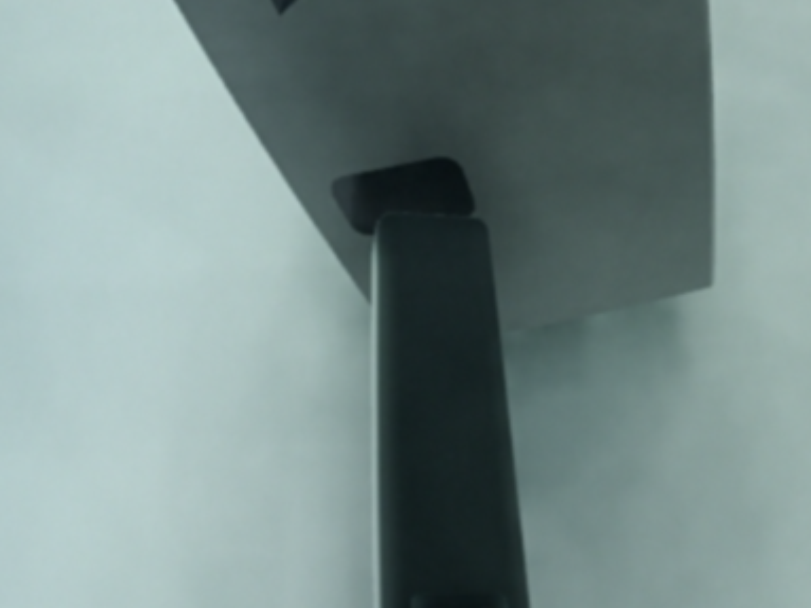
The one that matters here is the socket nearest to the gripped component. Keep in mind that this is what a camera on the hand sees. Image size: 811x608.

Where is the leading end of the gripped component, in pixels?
(428, 230)
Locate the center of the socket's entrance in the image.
(403, 198)
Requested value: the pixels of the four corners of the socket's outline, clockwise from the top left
(322, 180), (455, 153), (481, 215), (358, 238)
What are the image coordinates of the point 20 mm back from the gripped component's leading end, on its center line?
(436, 380)
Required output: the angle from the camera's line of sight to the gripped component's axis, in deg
53
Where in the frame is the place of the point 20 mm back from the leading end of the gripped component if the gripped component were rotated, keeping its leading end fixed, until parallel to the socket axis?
(435, 382)
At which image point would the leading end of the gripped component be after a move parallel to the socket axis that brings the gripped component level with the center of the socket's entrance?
(428, 208)
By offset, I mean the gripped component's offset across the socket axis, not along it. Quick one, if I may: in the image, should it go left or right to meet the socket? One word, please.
left
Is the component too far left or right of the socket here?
right
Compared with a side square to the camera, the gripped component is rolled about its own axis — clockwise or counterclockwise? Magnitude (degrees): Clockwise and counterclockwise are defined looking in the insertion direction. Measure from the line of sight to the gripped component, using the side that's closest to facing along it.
8° clockwise
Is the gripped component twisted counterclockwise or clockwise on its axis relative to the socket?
clockwise
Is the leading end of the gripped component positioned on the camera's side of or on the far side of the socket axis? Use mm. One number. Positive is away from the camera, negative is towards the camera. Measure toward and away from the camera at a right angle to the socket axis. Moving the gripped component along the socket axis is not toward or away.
2.0
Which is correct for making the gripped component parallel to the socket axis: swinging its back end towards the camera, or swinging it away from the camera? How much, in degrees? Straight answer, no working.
1° away
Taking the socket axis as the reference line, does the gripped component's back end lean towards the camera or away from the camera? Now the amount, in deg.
1° towards
